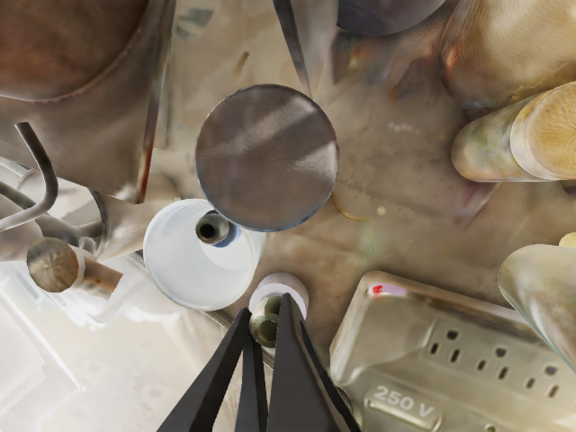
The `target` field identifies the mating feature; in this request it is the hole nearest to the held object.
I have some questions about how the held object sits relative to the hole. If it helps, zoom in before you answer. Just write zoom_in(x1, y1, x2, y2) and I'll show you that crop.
zoom_in(230, 250, 340, 360)
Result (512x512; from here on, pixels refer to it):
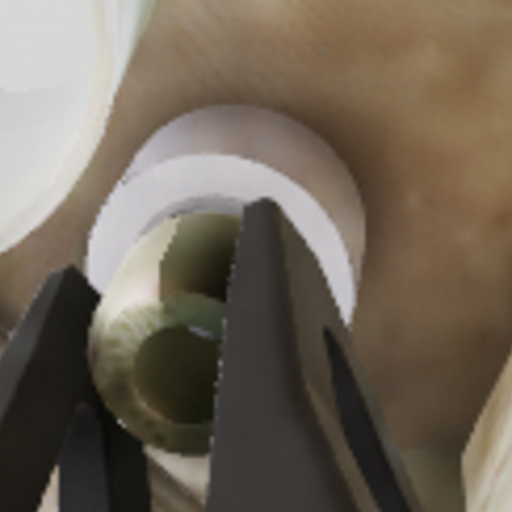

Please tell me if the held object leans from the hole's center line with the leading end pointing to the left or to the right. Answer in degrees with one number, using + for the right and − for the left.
-0.9

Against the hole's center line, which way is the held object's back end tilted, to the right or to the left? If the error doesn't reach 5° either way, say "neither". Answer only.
neither

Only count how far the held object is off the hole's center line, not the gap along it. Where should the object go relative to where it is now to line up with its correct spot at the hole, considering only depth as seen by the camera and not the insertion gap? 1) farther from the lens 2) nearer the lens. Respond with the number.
1

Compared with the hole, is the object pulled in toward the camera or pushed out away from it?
Pulled in

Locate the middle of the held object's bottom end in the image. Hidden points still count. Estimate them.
(214, 293)

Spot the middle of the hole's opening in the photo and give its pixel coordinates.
(218, 282)

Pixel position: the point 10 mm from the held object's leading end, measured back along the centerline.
(198, 339)

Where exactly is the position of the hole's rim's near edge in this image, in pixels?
(245, 210)

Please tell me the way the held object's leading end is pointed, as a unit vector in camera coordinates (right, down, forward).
[0.14, -0.15, 0.98]

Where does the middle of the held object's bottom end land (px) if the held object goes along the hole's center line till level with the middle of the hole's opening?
(253, 192)

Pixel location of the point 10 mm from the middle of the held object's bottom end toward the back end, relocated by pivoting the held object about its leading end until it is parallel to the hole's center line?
(197, 338)
